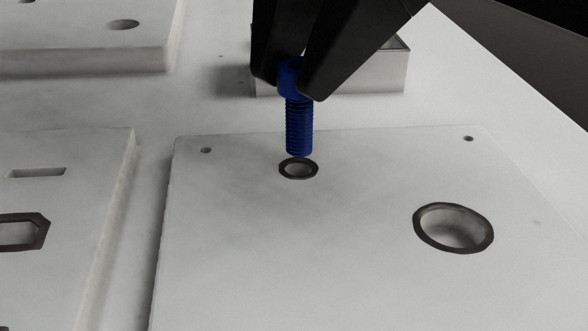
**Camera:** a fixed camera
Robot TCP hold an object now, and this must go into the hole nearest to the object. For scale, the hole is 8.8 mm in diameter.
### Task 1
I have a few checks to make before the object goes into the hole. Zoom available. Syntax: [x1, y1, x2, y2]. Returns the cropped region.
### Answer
[250, 40, 400, 190]
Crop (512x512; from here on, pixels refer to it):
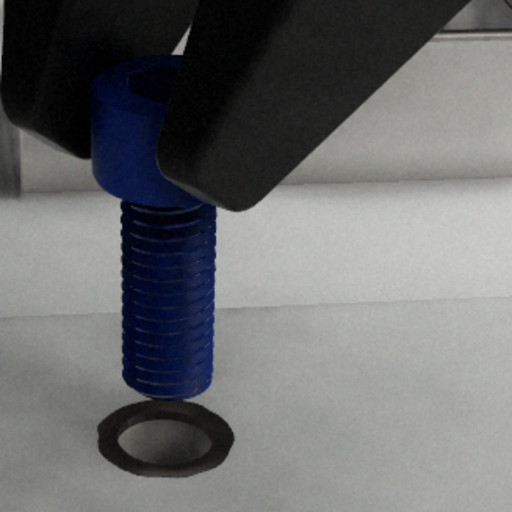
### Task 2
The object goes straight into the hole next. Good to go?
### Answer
Yes. It's lined up and straight, so push it straight in.
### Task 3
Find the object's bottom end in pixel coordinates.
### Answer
(167, 378)
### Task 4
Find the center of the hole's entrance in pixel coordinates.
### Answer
(165, 437)
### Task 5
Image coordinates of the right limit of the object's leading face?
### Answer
(213, 378)
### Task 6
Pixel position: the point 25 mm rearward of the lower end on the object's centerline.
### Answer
(169, 120)
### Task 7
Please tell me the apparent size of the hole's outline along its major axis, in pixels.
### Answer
96 px
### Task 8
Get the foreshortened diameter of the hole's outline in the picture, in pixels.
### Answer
53 px
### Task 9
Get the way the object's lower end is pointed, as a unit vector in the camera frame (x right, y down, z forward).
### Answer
[0.00, 0.82, 0.57]
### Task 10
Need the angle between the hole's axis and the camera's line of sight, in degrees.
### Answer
56 degrees
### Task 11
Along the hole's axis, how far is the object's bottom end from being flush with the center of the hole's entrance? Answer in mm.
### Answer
6.2 mm
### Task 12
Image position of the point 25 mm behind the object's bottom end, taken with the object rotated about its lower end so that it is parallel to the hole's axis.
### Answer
(176, 118)
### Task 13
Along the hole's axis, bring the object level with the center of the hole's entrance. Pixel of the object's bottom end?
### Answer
(165, 435)
